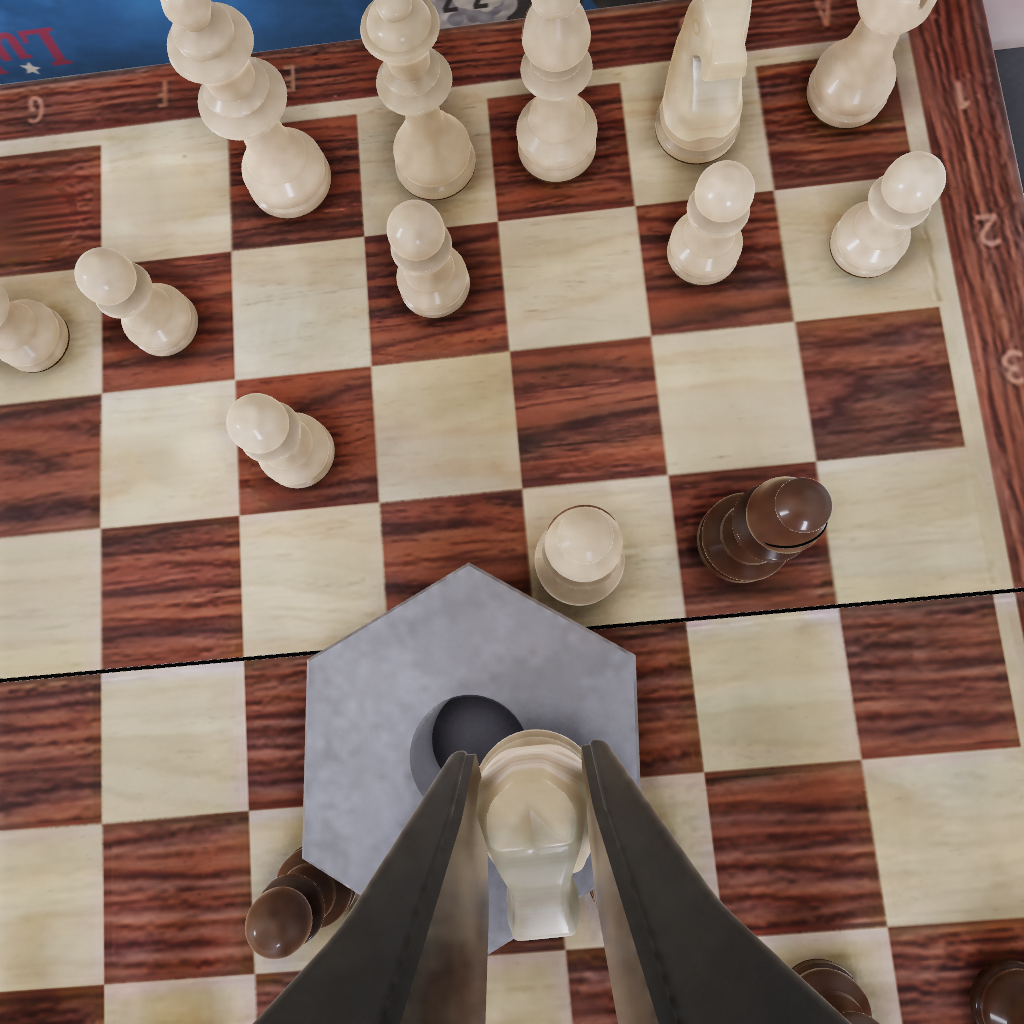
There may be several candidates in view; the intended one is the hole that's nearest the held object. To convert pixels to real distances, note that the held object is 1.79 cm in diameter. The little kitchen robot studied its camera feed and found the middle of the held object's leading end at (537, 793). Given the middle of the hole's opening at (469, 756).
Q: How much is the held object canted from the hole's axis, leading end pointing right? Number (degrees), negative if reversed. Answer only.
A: -1

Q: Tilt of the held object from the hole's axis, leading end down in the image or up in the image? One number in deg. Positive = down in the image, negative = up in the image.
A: -1

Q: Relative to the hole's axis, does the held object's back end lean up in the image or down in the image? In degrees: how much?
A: 1° down

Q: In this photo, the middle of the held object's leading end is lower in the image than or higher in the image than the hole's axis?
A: Lower

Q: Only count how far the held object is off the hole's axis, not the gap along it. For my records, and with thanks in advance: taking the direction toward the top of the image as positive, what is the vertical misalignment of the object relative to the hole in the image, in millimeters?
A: -3.7 mm
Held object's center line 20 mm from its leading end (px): (536, 830)
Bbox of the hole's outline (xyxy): [409, 694, 529, 819]
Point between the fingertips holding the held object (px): (526, 766)
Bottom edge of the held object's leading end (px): (537, 859)
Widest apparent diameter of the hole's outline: 125 px
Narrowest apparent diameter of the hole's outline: 119 px
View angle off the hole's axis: 10°

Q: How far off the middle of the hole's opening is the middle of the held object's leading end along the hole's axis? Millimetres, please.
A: Can't tell exactly from nearly end-on: probably 1 to 15 mm. A side view would settle it.
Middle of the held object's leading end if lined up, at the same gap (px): (462, 765)
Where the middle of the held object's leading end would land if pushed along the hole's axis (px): (538, 782)
